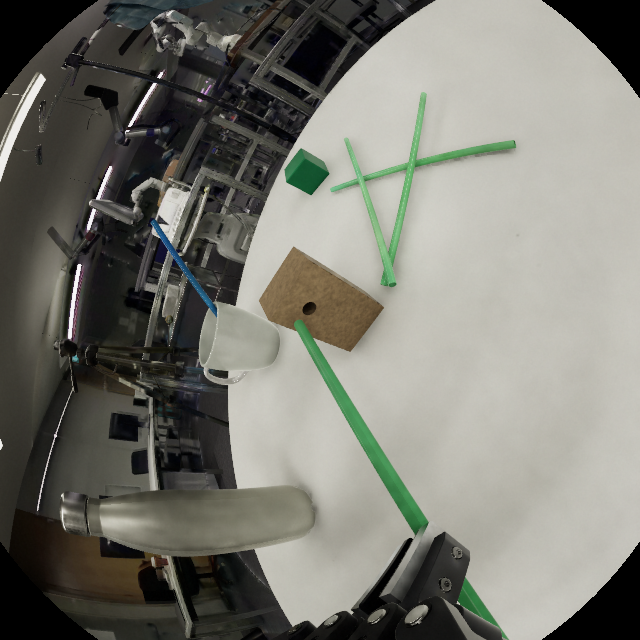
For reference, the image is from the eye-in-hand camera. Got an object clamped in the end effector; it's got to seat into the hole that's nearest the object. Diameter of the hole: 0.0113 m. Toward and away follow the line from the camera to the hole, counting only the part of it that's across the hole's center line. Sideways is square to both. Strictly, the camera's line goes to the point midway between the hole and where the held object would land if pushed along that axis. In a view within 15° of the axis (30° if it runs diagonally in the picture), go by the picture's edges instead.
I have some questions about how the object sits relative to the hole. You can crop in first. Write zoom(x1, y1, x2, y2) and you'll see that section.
zoom(250, 250, 350, 350)
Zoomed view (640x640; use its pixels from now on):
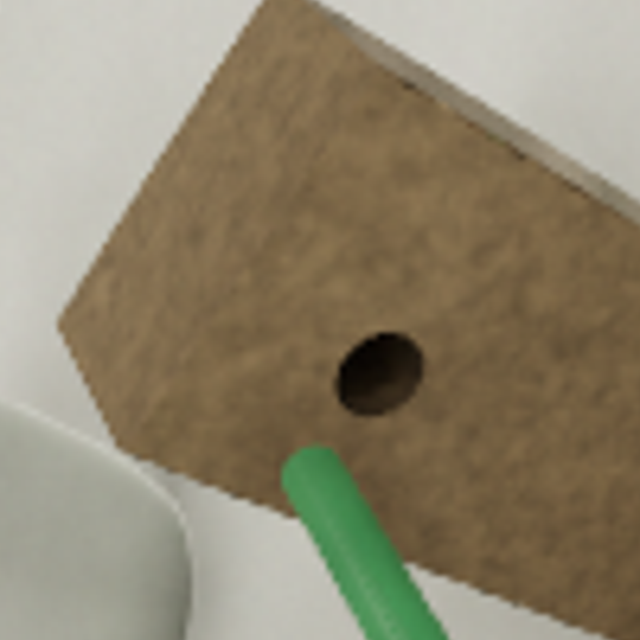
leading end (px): (311, 473)
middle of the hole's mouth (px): (380, 375)
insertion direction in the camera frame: [-0.41, -0.52, 0.75]
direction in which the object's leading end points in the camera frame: [-0.37, -0.52, 0.78]
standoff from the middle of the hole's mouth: 9.0 mm
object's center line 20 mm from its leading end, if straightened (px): (380, 575)
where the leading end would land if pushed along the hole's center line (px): (284, 431)
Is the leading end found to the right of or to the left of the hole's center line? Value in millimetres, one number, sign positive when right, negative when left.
-13.0
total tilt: 3°
